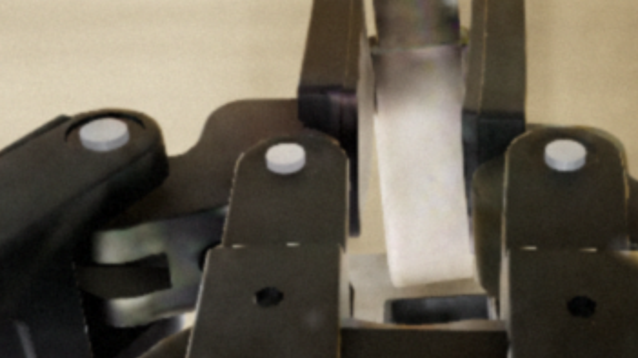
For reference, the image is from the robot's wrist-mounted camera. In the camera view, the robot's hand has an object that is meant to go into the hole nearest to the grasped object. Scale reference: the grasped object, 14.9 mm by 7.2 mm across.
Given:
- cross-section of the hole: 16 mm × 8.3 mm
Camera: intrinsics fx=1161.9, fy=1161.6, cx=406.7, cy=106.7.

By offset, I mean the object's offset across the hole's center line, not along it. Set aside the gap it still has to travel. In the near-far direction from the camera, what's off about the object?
It's too far from the camera.
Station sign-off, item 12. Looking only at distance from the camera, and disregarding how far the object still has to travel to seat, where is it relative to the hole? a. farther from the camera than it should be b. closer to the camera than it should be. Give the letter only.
a
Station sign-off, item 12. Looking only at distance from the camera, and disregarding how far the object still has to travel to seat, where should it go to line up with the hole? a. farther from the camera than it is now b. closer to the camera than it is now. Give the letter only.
b
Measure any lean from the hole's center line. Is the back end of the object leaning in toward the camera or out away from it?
away
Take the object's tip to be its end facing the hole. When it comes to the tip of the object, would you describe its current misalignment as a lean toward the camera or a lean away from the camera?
Toward
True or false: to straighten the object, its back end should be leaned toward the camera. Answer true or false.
true
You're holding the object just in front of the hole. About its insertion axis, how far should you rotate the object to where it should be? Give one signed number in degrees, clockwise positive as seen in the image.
+9.1°
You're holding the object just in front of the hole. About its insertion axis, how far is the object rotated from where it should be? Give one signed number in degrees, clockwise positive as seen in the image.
-9.1°
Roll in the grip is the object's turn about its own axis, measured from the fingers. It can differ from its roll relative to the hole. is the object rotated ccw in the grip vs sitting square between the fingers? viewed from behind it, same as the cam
yes
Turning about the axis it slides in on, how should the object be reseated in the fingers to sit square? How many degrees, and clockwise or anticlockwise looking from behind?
9.4 degrees clockwise
